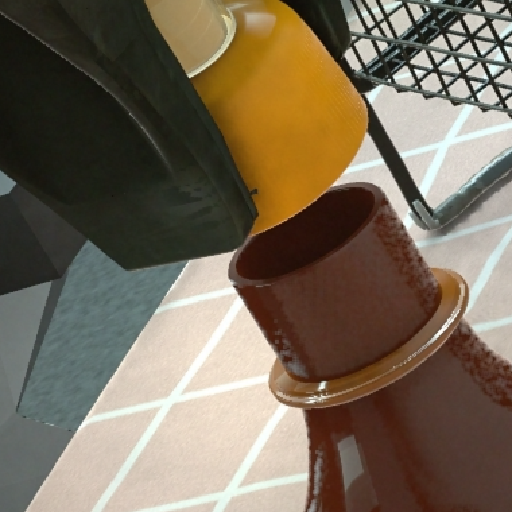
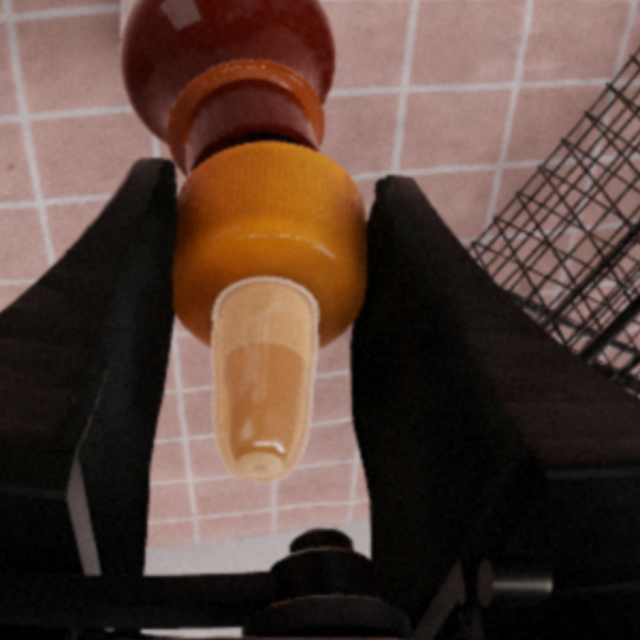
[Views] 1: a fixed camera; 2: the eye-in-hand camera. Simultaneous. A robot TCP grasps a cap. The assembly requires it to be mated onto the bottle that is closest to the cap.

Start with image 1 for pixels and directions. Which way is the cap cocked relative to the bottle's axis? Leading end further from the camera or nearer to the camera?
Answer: Further
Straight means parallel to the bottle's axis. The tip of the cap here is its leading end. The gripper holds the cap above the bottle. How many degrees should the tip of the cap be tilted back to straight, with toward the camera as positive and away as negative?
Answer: +9°
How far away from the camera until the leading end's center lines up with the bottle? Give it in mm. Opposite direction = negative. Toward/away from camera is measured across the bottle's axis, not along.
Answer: -0.5
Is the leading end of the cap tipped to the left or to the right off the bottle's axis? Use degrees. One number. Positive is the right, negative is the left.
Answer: +3
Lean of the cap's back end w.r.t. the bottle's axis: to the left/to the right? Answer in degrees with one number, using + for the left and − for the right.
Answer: +3
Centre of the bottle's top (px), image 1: [305, 232]
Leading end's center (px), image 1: [266, 165]
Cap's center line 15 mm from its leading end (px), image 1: [213, 85]
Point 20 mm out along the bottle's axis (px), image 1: [237, 115]
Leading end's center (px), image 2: [269, 218]
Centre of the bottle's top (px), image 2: [257, 182]
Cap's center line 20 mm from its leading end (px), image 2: [268, 305]
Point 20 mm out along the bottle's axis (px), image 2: [275, 253]
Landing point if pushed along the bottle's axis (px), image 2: [260, 181]
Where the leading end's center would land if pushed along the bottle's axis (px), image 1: [304, 231]
